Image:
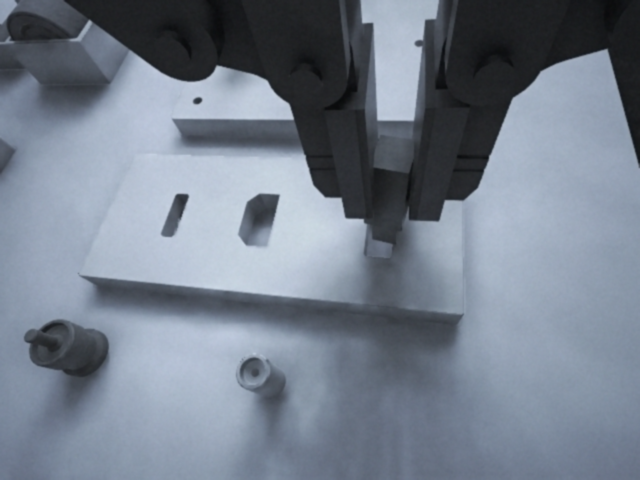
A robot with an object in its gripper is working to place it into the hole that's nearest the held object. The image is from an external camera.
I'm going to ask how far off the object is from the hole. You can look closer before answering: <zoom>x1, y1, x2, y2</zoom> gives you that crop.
<zoom>290, 130, 460, 300</zoom>
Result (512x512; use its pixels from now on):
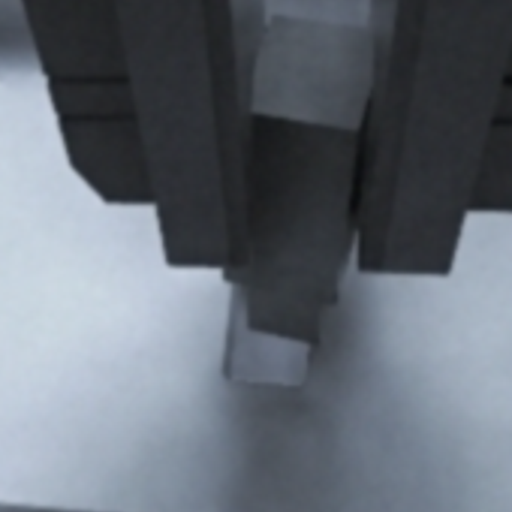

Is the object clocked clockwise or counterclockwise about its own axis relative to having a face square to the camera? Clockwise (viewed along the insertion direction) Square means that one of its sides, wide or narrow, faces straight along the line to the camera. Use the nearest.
Clockwise

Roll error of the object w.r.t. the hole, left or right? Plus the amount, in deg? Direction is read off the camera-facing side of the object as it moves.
Left, 10°

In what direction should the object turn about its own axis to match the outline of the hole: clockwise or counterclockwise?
Counterclockwise

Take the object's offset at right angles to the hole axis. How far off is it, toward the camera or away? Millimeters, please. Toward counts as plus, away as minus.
-1.6 mm

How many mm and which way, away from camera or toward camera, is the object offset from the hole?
1.6 mm away from the camera.
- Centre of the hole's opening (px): (272, 289)
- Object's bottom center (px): (308, 253)
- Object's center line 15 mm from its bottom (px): (311, 156)
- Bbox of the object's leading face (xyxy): [247, 169, 365, 345]
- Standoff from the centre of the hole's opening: 3.9 mm
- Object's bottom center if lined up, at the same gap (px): (271, 268)
